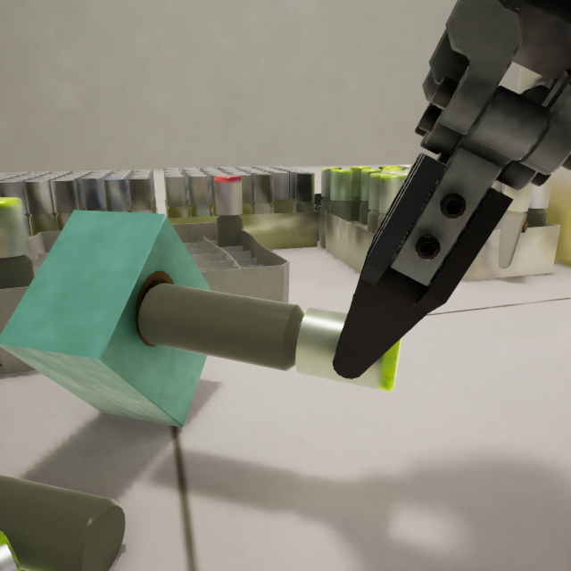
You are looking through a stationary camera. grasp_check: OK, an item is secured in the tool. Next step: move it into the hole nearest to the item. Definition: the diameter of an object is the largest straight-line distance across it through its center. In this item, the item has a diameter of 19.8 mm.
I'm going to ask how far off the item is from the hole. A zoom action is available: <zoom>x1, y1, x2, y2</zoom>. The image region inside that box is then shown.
<zoom>40, 170, 390, 520</zoom>
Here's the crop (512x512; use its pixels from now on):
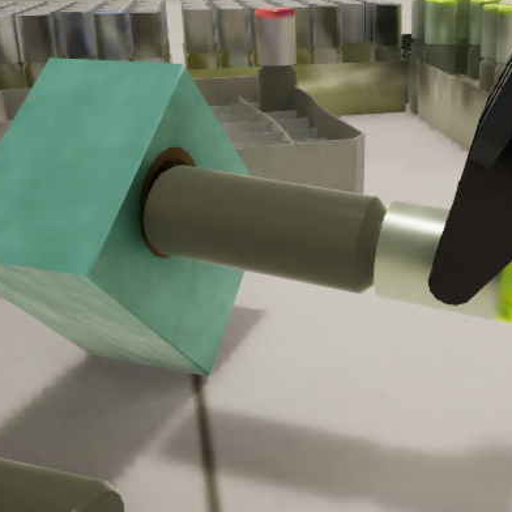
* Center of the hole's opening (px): [171, 202]
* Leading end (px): [167, 208]
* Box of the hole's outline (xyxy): [145, 158, 194, 247]
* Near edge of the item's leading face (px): [142, 205]
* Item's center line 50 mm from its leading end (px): [384, 248]
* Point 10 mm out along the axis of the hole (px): [210, 206]
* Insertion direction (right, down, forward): [-0.95, -0.08, 0.29]
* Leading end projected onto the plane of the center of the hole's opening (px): [158, 207]
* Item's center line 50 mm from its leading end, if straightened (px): [385, 233]

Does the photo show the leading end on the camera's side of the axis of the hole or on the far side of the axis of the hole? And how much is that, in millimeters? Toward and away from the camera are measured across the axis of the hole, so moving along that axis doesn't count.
Camera's side, 5 mm

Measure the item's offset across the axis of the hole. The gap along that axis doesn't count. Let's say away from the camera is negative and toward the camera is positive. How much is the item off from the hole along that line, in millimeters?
+5 mm

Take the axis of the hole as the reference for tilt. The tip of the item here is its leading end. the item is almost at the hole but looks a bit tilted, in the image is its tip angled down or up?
its tip is angled up.

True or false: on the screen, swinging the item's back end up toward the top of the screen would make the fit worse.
False

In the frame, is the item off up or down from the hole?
down

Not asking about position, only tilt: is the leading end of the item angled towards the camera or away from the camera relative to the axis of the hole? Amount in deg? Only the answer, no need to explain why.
Towards, 1°
